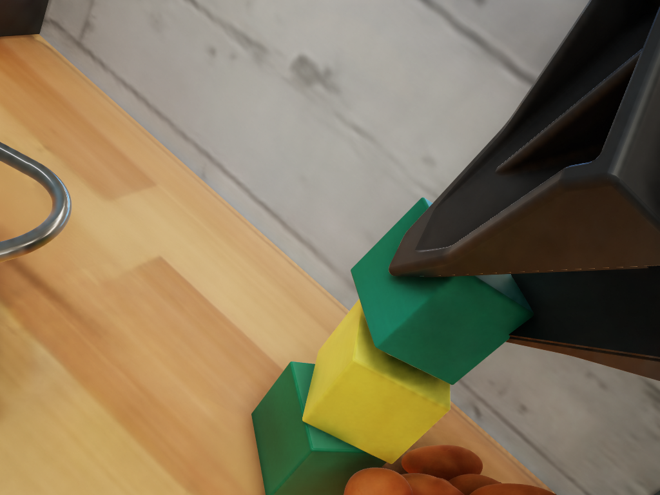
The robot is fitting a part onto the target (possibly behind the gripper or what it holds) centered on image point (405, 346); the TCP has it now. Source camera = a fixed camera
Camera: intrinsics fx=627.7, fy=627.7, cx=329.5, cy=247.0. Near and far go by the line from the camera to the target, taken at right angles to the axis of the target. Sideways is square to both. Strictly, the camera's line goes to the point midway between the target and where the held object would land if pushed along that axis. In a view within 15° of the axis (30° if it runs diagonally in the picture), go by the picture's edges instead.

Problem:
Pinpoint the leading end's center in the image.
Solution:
(399, 326)

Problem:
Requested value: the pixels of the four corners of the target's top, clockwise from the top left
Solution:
(364, 289), (451, 336), (452, 410), (352, 359)

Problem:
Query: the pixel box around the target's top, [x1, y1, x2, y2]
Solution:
[352, 289, 452, 410]

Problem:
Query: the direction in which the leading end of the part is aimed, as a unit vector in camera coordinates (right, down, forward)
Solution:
[-0.64, 0.67, 0.38]

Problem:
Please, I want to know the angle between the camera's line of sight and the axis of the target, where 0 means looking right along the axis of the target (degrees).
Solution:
54

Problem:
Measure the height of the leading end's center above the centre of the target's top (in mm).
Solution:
5

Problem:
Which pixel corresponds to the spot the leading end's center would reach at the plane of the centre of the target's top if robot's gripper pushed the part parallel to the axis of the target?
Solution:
(389, 337)

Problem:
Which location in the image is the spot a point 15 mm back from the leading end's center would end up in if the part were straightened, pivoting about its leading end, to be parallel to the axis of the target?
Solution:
(431, 290)

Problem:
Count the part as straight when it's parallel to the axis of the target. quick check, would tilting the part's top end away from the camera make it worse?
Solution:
yes

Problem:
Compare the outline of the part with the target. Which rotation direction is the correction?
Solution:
Clockwise

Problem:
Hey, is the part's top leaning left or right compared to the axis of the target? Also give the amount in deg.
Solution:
6 degrees right

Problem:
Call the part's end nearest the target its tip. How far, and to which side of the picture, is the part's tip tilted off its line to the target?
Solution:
6° to the left

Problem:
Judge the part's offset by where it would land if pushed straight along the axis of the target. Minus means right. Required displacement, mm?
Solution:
-5 mm

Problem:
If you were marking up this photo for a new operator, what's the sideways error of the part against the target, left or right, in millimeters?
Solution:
Left, 5 mm
